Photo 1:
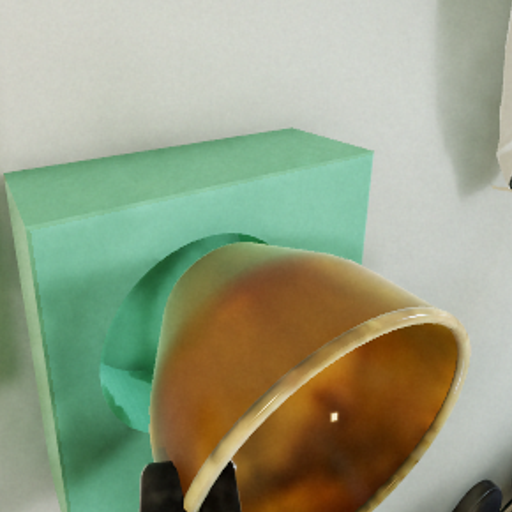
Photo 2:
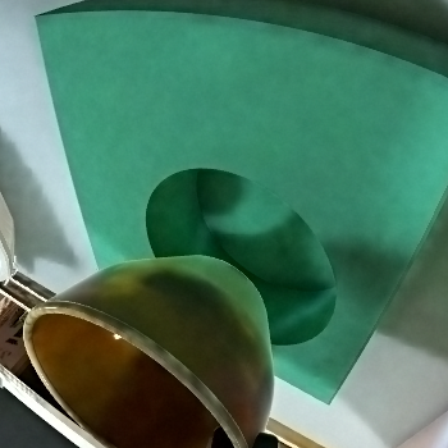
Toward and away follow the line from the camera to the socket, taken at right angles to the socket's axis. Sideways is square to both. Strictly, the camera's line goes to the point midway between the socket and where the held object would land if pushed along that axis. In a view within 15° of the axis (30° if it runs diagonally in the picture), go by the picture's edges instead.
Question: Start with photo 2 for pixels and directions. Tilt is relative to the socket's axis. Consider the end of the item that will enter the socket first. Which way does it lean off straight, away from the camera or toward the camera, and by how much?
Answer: Away from the camera, 9°
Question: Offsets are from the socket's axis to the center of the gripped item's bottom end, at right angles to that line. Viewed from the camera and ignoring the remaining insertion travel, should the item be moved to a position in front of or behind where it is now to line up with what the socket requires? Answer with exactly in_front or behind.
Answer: in_front
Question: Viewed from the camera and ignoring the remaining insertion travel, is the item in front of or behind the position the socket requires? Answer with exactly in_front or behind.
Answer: behind
